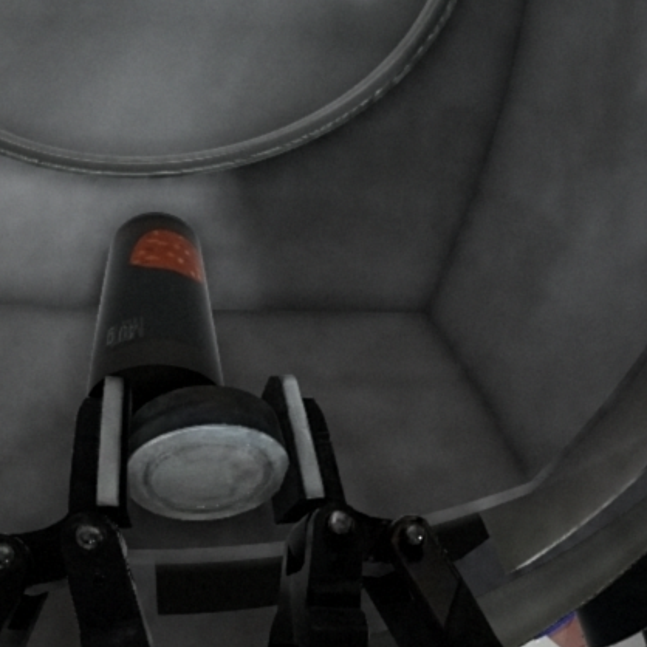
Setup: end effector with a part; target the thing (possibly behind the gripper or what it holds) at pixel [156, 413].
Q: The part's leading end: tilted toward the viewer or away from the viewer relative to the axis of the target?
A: Away

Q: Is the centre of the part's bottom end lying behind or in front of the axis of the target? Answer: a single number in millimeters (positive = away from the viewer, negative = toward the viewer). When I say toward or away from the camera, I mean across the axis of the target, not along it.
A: -1.9

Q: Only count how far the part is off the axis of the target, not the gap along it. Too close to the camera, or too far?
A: Too close.

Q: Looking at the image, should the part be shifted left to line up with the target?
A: Yes

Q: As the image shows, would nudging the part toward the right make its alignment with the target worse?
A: Yes
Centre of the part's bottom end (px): (202, 440)
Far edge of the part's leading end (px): (203, 482)
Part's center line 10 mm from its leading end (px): (206, 471)
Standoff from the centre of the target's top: 11.3 mm
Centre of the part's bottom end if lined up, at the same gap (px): (156, 447)
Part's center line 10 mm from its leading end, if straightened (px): (206, 473)
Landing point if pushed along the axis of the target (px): (199, 407)
